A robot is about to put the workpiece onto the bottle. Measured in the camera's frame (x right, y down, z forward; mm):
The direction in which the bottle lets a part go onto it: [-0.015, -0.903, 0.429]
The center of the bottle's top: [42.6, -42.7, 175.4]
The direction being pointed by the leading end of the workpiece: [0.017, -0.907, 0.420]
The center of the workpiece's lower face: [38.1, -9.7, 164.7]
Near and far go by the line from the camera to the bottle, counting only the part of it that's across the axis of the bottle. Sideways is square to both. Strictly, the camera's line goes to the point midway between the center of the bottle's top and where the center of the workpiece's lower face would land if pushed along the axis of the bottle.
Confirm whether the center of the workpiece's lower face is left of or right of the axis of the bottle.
left
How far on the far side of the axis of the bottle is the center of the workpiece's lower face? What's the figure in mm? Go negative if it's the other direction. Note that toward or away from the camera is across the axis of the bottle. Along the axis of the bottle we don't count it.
2.9
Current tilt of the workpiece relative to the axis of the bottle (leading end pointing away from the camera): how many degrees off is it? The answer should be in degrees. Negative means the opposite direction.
0
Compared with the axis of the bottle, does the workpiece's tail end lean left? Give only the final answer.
yes
